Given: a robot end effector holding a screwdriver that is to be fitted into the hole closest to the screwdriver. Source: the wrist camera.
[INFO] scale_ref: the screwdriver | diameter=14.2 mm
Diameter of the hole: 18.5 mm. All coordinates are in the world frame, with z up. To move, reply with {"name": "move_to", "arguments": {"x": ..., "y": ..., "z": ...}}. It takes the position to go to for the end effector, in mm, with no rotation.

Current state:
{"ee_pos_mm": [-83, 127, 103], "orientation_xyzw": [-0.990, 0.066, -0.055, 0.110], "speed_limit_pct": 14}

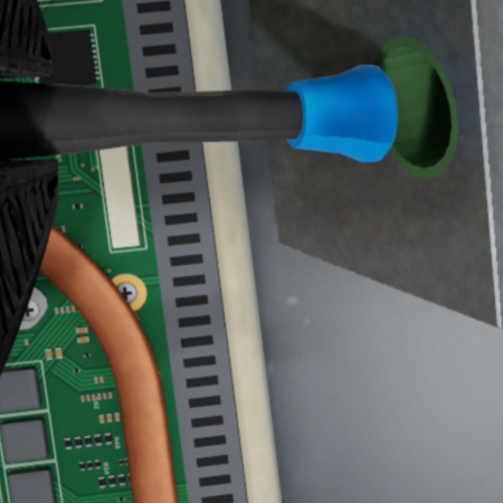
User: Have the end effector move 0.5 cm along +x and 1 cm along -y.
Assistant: {"name": "move_to", "arguments": {"x": -78, "y": 117, "z": 103}}
